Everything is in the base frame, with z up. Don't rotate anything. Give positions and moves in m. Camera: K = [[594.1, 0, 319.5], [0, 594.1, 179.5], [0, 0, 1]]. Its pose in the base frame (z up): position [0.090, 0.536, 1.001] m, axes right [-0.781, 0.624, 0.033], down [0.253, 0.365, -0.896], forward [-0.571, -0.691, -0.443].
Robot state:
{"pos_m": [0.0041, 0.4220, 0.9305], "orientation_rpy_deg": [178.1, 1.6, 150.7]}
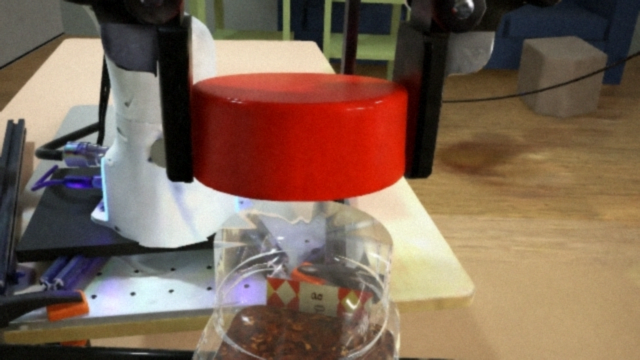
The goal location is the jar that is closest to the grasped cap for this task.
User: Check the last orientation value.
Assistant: [178.1, 1.6, 150.7]
